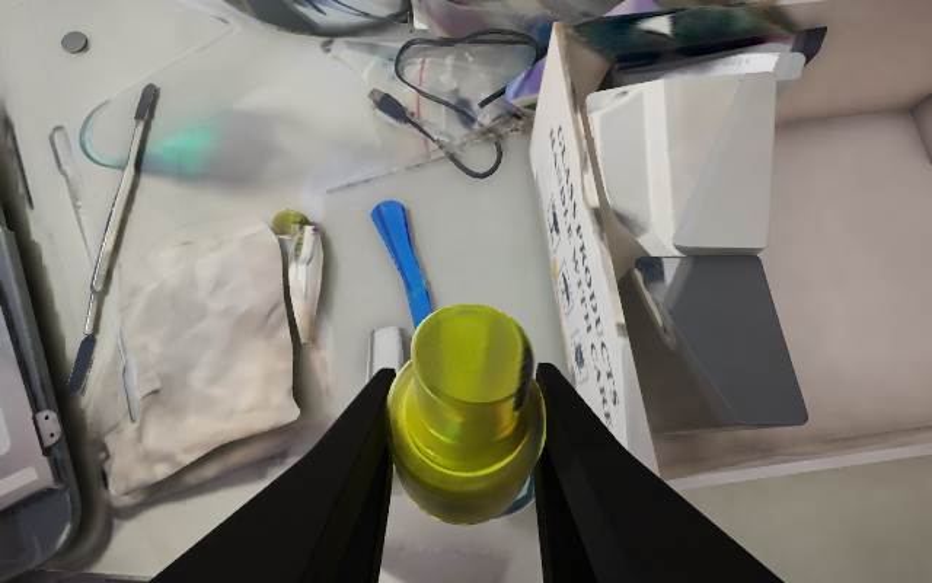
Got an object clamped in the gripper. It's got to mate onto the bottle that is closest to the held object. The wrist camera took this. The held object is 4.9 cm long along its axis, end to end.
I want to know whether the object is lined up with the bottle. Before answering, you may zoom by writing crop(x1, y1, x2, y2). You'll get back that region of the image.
crop(360, 293, 650, 583)
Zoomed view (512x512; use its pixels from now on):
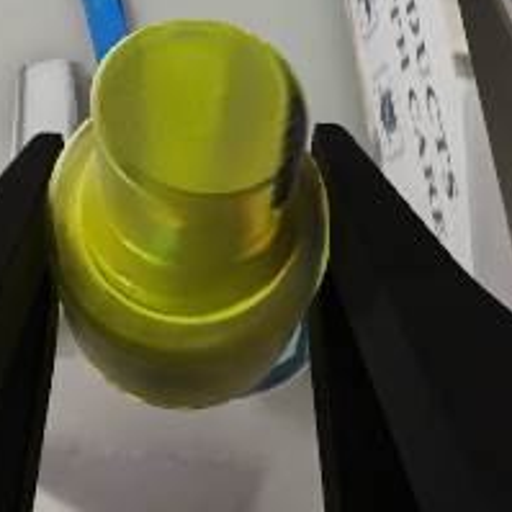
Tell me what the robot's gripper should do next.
Swing the object's rear end 15° down in the image, pivoting on its leading end. Shift the object 0.008 m right and 0.004 m down in the image. Then slide it straight on.
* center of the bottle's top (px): (235, 307)
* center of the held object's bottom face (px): (180, 280)
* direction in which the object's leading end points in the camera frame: [-0.04, 0.52, 0.86]
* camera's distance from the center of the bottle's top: 14.8 cm
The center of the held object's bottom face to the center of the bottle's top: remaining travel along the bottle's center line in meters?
Hard to tell when looking along the axis: probably 0.024 to 0.040 m. A side view would help.
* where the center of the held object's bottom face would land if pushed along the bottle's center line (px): (179, 280)
